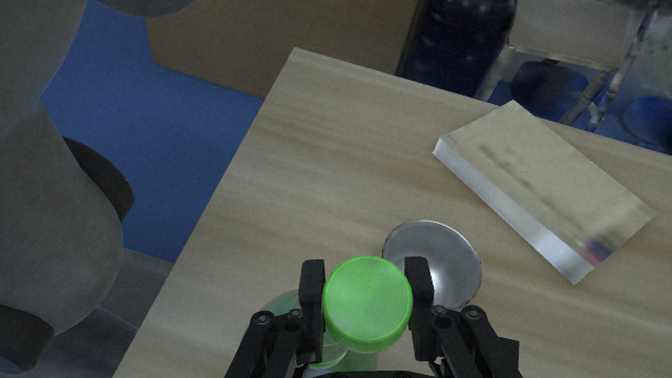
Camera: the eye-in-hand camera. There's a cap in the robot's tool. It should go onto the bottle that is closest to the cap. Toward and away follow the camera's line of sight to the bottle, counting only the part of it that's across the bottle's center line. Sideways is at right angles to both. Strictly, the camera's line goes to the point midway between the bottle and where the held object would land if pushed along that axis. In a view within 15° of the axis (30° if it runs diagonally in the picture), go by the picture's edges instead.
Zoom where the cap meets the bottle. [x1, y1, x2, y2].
[200, 138, 440, 378]
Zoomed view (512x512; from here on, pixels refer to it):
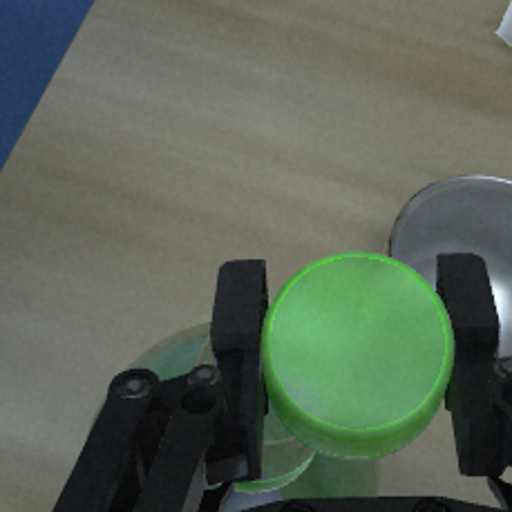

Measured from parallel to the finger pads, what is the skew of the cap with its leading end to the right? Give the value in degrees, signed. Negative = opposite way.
0

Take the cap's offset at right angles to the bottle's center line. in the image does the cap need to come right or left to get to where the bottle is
left

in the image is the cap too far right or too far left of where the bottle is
too far right

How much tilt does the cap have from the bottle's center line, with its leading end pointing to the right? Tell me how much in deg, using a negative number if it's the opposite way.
7

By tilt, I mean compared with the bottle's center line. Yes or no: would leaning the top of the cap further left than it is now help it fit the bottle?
no

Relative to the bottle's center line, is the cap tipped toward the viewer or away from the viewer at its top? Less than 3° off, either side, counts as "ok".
toward

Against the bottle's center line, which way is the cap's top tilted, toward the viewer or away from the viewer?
toward

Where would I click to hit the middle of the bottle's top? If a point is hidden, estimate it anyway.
(267, 377)

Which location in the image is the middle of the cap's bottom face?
(354, 366)

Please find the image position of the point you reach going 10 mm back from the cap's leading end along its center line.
(354, 351)

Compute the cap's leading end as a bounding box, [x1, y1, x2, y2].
[265, 280, 446, 461]

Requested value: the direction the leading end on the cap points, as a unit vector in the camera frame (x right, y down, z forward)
[0.06, 0.47, 0.88]

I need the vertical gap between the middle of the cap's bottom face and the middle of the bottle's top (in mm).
6.7

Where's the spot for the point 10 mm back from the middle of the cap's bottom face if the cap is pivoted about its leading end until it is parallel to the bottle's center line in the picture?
(366, 342)

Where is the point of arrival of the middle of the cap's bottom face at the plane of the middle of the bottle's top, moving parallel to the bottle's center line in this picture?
(347, 382)
